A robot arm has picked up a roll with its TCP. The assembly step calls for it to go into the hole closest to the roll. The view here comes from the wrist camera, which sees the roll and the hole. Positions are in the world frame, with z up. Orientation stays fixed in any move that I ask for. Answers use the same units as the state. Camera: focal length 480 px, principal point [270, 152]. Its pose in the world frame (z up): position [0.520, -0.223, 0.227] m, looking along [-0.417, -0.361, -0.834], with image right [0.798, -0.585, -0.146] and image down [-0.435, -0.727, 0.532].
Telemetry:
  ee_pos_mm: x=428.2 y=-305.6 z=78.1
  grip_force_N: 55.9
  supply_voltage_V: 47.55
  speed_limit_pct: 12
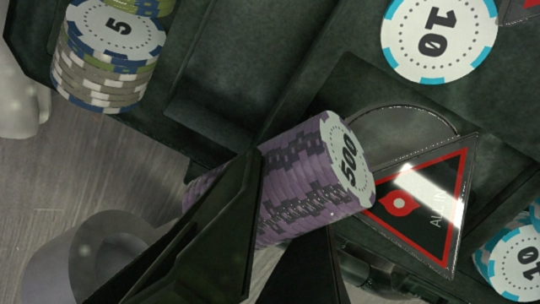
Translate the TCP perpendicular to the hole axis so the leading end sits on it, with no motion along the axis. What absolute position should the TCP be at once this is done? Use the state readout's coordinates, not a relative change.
x=428.2 y=-313.7 z=73.8
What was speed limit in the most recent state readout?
12%
